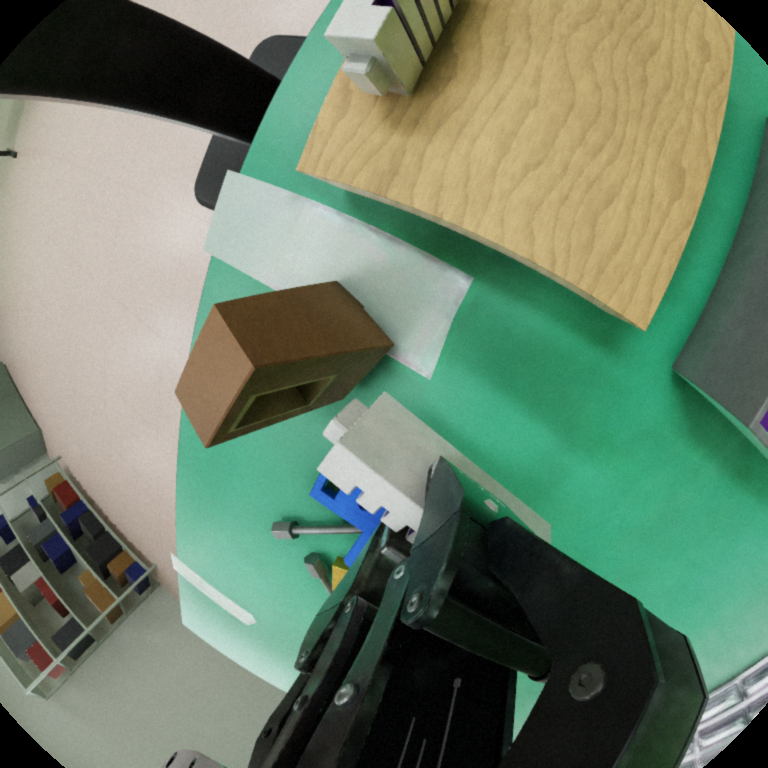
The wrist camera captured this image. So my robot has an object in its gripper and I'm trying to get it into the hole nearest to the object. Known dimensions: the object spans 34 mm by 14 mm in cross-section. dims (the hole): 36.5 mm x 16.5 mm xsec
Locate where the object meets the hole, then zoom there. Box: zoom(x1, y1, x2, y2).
zoom(160, 270, 480, 590)
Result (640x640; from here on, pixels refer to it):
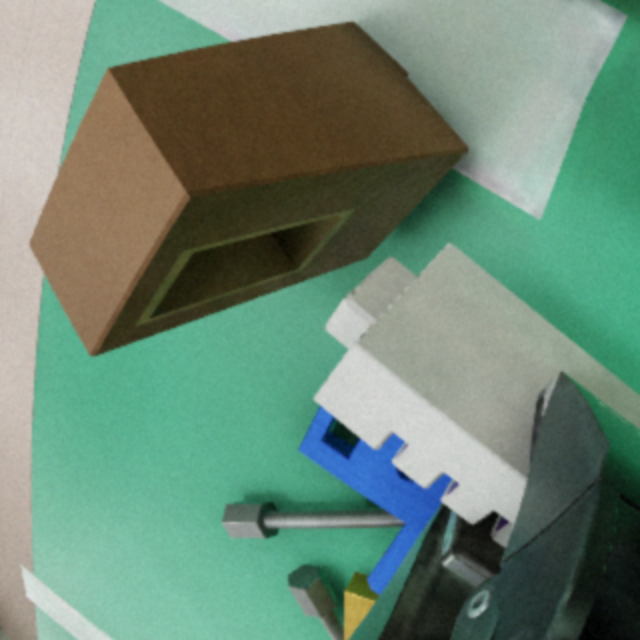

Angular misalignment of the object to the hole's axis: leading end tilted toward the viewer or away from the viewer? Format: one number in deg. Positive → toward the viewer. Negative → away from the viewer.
4

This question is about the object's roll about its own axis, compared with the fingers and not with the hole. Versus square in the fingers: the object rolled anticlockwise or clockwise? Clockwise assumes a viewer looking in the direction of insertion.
Anticlockwise

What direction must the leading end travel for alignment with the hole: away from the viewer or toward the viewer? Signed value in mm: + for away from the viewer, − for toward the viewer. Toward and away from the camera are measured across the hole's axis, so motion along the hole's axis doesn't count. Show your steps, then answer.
Leading end at (357, 290), hole at (253, 262)
Gap along the axis ≈ 15.1 mm
Pushed straight in, it lands at (301, 216)
Its miss has a component of 7.8 px toward the viewer
Scale that way ≈ 1.98 px/mm
Offset = 7.8 / 1.98 = 3.9 mm
Answer: 3.9

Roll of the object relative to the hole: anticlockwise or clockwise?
Anticlockwise

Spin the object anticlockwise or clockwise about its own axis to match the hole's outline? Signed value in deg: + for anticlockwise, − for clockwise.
-5

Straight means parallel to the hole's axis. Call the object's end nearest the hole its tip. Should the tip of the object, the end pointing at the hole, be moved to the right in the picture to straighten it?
Yes

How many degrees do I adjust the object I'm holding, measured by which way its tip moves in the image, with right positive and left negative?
13°
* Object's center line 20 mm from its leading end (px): (458, 372)
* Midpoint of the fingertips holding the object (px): (577, 475)
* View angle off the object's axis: 84°
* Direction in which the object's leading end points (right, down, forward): [-0.78, -0.63, 0.06]
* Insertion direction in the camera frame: [-0.63, -0.76, 0.19]
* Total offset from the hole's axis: 11.4 mm
